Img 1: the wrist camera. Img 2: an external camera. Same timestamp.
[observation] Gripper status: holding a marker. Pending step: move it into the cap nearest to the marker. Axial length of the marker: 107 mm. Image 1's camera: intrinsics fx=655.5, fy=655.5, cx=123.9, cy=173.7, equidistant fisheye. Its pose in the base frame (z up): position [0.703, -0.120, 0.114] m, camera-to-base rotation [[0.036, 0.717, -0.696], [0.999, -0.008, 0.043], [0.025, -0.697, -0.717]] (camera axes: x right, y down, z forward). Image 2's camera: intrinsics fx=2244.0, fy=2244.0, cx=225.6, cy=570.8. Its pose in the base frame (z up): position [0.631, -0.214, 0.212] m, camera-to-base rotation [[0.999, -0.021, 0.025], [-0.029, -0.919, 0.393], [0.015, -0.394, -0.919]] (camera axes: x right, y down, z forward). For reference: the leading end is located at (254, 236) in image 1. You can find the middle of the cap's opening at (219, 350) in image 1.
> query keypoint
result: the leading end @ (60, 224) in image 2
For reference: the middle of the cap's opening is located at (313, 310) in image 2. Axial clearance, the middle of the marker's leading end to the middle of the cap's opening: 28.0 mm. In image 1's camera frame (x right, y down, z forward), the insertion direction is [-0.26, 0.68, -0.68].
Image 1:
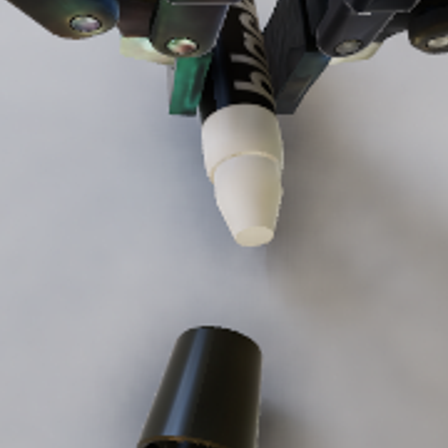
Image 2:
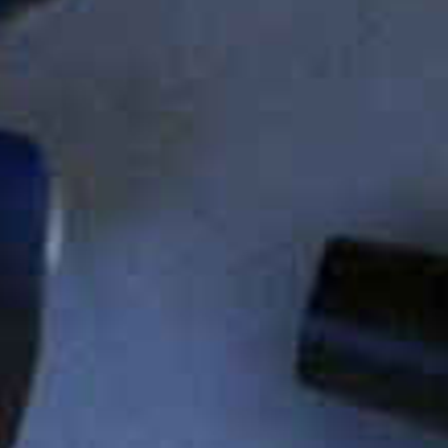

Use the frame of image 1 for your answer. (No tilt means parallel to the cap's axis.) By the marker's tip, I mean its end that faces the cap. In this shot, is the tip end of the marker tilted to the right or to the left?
It's tilted to the right.
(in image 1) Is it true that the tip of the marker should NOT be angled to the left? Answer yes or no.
no
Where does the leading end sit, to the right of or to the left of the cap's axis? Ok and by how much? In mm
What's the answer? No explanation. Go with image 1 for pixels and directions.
2.6 mm right
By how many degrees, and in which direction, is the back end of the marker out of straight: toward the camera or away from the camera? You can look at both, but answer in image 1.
10°, toward the camera
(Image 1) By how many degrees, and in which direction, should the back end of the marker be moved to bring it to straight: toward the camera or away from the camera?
10°, away from the camera
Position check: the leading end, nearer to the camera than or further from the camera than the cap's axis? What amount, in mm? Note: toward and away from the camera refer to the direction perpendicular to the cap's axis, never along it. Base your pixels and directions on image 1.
0.4 mm nearer
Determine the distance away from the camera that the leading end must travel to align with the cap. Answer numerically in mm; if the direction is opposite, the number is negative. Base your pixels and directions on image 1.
+0.4
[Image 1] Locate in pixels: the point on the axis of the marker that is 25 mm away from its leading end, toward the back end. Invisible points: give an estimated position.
(241, 141)
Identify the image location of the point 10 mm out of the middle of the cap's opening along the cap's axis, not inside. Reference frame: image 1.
(228, 306)
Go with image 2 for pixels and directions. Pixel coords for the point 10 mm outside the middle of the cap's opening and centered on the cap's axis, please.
(220, 288)
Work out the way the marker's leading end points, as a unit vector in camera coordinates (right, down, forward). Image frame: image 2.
[0.99, 0.07, 0.15]
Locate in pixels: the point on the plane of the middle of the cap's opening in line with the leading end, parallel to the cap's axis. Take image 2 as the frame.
(320, 286)
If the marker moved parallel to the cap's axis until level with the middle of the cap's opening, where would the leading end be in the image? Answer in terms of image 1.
(233, 352)
